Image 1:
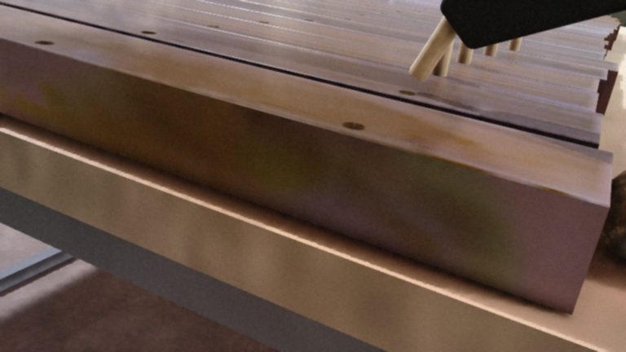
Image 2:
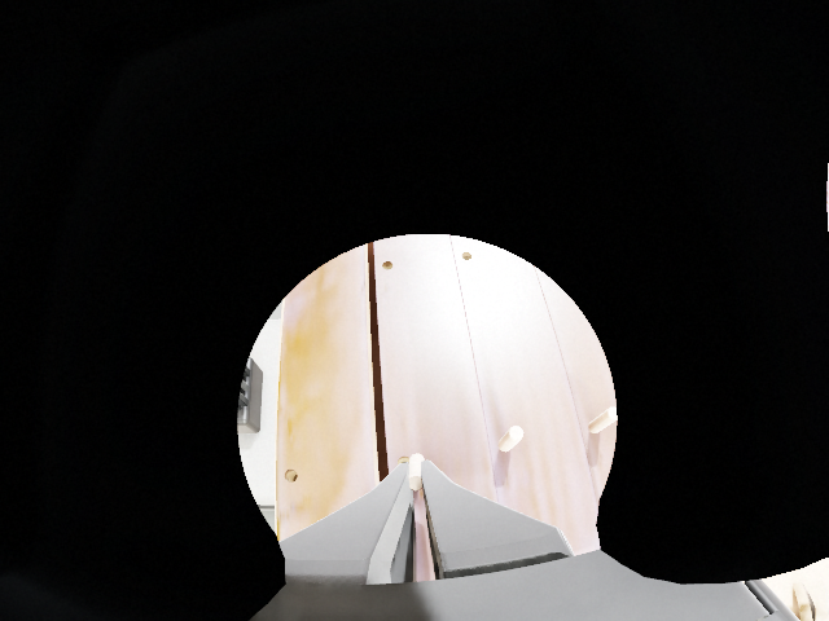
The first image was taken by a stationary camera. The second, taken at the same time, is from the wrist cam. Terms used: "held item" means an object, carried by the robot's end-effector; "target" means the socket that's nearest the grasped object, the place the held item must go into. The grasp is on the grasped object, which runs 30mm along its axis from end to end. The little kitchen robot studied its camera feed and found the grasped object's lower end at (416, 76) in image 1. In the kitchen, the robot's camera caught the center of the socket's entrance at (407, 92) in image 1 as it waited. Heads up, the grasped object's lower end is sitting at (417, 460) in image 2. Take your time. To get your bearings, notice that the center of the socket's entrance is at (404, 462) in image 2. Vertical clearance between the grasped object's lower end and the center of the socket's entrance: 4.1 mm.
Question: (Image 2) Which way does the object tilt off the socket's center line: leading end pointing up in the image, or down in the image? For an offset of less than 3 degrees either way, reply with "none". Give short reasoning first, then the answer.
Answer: Leading end at (417, 460)
30 mm back along its center line: (415, 482)
If it were straight, that would be at (417, 443)
The difference has a component of 38.5 px down in the image
At about 3.18 px/mm, that's 38.5 / 3.18 = 12.1 mm
Its top leans asin(12.1 / 30) = 24° that way, so its leading end points up in the image
Answer: up
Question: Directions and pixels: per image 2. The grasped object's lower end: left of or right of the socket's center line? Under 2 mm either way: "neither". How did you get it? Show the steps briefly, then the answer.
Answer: Leading end at (417, 460), socket at (404, 462)
Gap along the axis ≈ 4.1 mm
Pushed straight in, it lands at (416, 462)
Its miss has a component of 12.4 px right
Scale that way ≈ 2.61 px/mm
Offset = 12.4 / 2.61 = 4.8 mm
Answer: right
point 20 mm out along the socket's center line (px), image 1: (422, 20)
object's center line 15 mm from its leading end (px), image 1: (446, 32)
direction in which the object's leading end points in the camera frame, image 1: [-0.44, 0.72, 0.54]
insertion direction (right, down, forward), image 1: [-0.13, 0.92, 0.36]
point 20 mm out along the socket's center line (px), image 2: (403, 452)
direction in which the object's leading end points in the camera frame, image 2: [0.02, 0.14, 0.99]
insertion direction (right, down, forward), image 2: [0.00, 0.53, 0.85]
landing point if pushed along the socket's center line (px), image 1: (413, 90)
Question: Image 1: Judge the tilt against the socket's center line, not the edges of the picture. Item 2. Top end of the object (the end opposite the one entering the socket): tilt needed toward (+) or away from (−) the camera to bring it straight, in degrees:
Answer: -10°
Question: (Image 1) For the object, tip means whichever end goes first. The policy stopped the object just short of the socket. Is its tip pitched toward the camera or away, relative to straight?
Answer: Its tip is pitched away from the camera.
